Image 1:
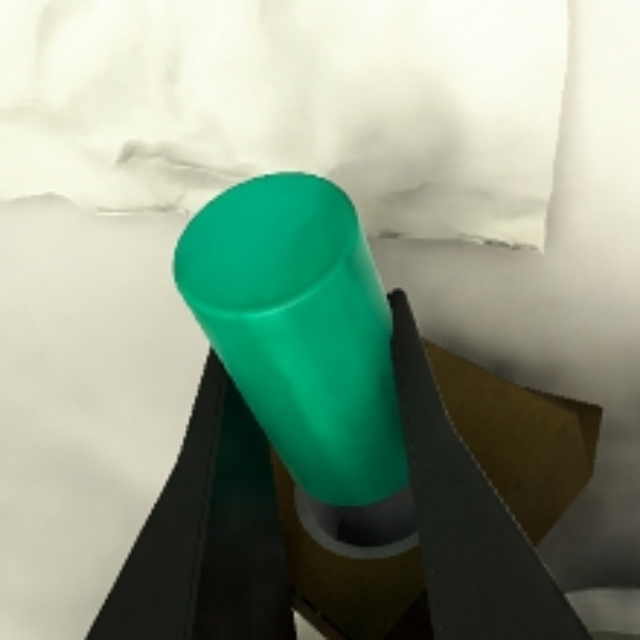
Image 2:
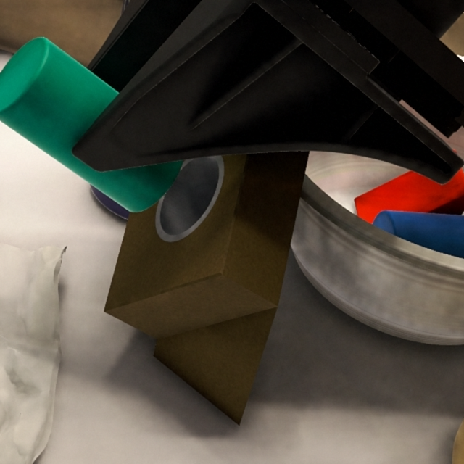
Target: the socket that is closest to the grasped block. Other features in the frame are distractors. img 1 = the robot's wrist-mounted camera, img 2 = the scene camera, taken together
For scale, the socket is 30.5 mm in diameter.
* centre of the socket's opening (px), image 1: (374, 480)
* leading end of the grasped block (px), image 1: (356, 439)
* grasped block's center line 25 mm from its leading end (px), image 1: (322, 368)
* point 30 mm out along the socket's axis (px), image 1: (330, 395)
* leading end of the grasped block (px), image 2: (155, 175)
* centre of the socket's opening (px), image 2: (189, 194)
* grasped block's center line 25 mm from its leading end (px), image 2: (99, 135)
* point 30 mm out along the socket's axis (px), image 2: (120, 154)
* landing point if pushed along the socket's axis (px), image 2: (188, 194)
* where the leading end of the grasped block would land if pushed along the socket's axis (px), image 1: (376, 478)
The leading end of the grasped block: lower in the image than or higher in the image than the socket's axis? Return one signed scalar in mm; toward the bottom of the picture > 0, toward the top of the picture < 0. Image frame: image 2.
0.2
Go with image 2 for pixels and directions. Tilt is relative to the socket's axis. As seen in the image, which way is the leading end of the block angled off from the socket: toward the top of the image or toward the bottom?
bottom
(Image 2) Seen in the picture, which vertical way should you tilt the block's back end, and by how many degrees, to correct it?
Down, 5°
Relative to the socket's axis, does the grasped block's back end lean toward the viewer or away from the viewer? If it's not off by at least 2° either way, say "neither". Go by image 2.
neither
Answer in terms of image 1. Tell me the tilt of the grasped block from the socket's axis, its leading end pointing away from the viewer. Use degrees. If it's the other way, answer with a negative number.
5
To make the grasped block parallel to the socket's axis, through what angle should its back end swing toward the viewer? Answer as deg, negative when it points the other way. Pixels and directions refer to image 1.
-5
